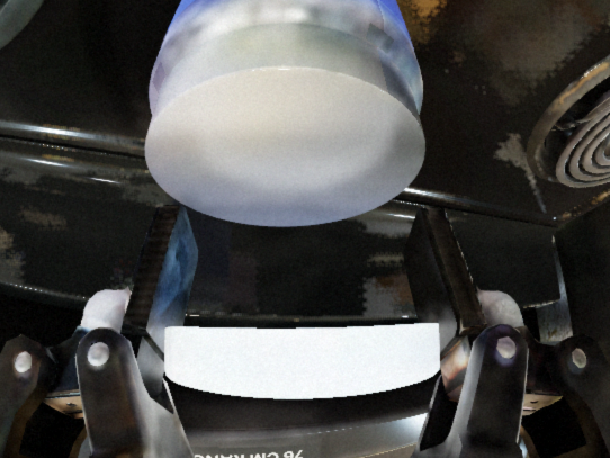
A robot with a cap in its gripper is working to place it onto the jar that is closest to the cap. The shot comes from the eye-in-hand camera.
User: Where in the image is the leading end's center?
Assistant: [301, 332]
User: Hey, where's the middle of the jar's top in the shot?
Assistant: [285, 176]
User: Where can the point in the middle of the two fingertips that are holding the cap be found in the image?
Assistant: [301, 217]
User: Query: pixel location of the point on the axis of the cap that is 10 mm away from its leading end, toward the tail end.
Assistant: [302, 372]
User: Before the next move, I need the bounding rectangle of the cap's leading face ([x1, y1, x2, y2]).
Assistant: [165, 321, 438, 335]
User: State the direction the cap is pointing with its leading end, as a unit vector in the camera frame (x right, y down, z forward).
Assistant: [-0.02, -0.91, 0.42]
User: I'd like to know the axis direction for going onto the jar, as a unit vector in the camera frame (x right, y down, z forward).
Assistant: [-0.04, -0.89, 0.46]
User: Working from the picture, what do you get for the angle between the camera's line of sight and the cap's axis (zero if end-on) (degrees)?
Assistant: 88°
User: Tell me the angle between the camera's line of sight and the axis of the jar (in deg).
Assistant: 59°
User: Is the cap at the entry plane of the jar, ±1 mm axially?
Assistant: no
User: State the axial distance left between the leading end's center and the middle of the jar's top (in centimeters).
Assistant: 3.0 cm
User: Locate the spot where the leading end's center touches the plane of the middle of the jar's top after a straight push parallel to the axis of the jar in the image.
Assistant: [298, 223]
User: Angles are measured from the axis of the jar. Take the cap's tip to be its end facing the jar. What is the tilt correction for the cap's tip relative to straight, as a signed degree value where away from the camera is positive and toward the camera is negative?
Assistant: +3°
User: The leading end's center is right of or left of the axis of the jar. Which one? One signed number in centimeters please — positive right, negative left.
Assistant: 0.3
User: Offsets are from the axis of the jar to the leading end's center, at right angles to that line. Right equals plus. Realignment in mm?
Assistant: -3 mm
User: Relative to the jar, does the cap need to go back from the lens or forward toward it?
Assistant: Forward toward the lens, 25 mm.
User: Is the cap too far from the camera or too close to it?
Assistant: Too far from the camera, by 25 mm.
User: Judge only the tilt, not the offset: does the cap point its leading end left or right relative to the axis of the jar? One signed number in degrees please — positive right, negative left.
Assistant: 1
